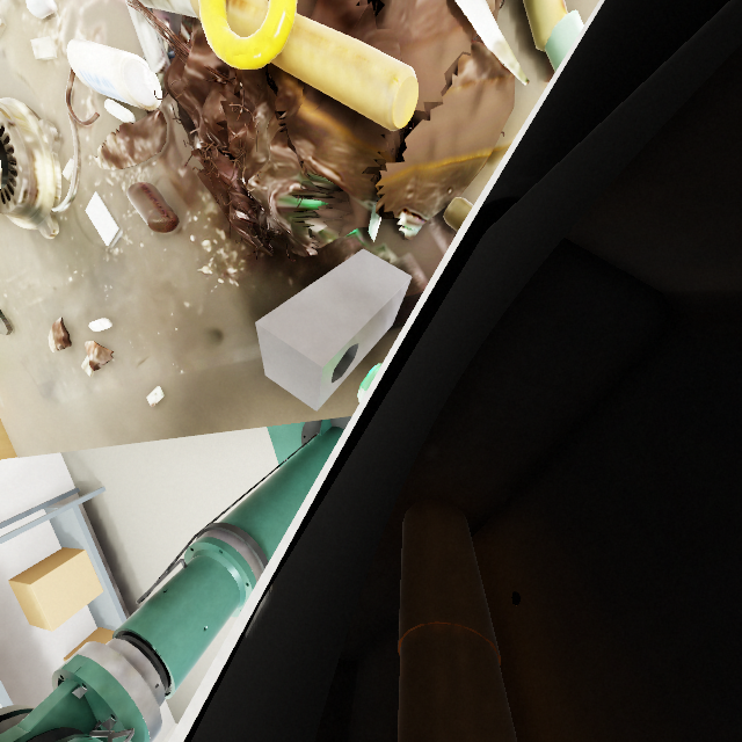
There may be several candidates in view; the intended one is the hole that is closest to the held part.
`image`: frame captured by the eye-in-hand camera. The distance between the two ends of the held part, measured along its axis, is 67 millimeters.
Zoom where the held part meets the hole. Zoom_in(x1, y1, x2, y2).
zoom_in(300, 310, 420, 430)
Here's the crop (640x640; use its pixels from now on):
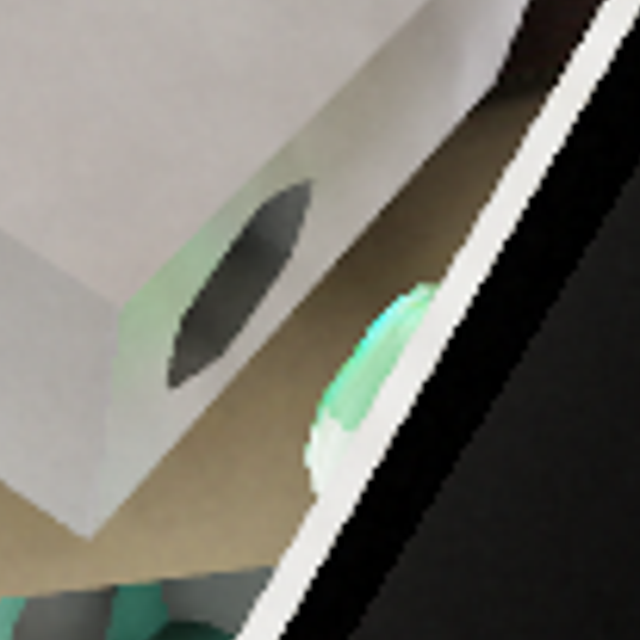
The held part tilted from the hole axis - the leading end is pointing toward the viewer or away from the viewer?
away
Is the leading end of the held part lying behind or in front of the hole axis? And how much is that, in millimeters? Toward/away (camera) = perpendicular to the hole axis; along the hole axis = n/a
Unclear from this view: probably between 1.0 mm in front and 10.0 mm behind. I'd look again from closer, or from another side.
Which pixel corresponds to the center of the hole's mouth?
[241, 284]
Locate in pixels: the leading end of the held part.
[360, 365]
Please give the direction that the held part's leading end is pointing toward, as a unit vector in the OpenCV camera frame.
[-0.81, -0.54, 0.22]
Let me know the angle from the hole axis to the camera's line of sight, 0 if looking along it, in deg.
76°
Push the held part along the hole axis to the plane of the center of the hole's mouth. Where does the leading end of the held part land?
[241, 288]
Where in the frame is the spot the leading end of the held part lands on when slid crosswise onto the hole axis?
[360, 362]
